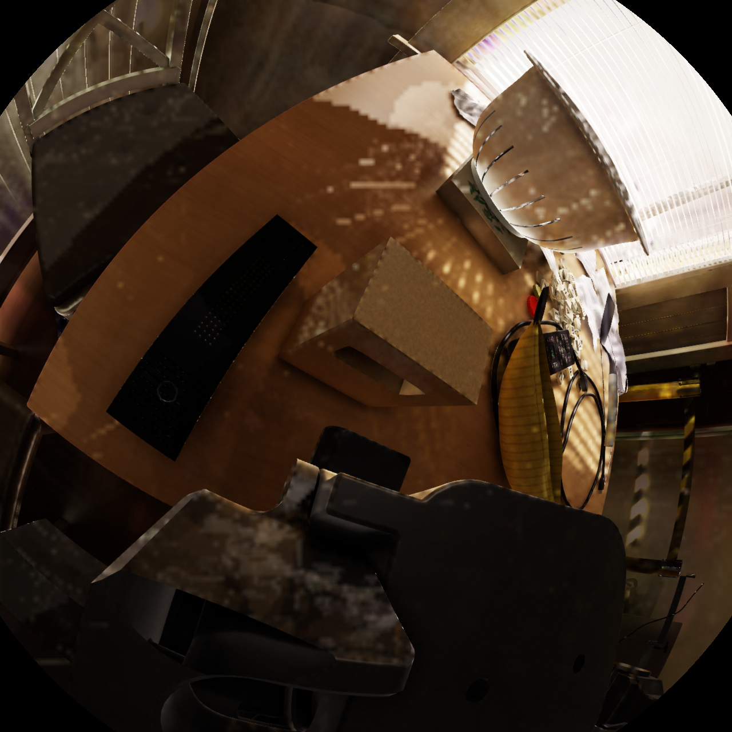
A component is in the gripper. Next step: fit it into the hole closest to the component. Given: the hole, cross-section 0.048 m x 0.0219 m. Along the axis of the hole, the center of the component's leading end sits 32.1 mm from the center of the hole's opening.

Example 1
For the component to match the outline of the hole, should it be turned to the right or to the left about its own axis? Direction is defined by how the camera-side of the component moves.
Left
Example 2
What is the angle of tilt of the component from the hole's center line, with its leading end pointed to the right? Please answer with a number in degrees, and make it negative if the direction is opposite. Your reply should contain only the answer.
1
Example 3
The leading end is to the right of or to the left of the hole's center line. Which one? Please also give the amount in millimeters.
Right, 7.5 mm
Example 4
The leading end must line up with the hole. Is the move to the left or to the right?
Left
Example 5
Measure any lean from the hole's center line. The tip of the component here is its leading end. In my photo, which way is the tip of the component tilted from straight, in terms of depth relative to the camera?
Toward the camera
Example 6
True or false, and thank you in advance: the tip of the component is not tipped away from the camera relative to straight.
True
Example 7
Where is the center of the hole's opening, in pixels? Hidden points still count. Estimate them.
[378, 373]
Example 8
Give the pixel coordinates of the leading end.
[370, 441]
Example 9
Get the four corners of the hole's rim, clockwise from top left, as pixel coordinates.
[328, 352], [350, 345], [427, 394], [399, 395]
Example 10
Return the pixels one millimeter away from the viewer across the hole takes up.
0.7
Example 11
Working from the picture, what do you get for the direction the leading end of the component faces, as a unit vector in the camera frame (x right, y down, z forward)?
[0.36, -0.89, 0.29]
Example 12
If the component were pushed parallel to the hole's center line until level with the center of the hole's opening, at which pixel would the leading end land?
[393, 378]
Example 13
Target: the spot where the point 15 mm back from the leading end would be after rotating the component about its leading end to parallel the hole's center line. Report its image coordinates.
[358, 471]
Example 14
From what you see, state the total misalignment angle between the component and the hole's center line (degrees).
3°
